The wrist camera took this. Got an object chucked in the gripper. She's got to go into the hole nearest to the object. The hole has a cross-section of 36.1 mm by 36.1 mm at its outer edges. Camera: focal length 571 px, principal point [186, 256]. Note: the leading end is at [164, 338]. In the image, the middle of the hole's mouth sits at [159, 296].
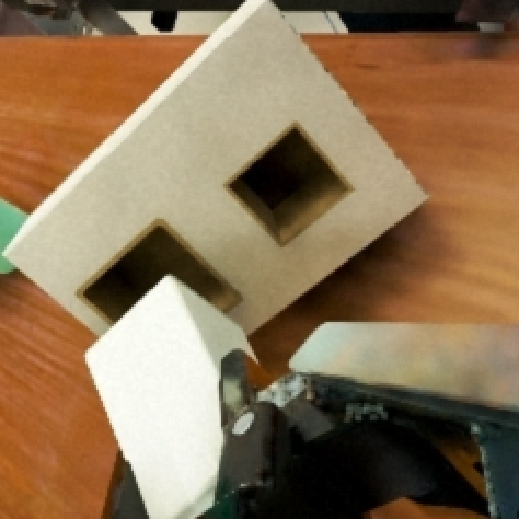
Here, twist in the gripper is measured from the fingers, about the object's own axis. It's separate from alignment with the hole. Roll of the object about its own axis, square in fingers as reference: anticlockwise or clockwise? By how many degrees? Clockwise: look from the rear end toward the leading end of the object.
anticlockwise, 0.6°
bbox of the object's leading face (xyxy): [81, 270, 241, 396]
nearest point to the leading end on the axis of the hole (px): [155, 328]
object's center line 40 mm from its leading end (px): [212, 446]
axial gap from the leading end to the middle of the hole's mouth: 19.8 mm
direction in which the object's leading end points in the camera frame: [-0.32, -0.54, 0.78]
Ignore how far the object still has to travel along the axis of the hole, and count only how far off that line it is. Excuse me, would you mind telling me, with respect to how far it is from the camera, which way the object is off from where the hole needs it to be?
Too far from the camera
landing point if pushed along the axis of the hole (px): [167, 305]
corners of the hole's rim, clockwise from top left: [80, 293], [159, 223], [237, 298], [158, 360]
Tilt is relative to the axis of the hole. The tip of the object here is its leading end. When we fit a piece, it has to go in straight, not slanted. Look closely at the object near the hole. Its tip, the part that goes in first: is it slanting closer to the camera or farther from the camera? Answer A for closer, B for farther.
A
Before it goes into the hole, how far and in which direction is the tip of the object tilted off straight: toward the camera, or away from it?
7.5° toward the camera
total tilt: 21.6°
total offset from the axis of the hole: 4.5 mm
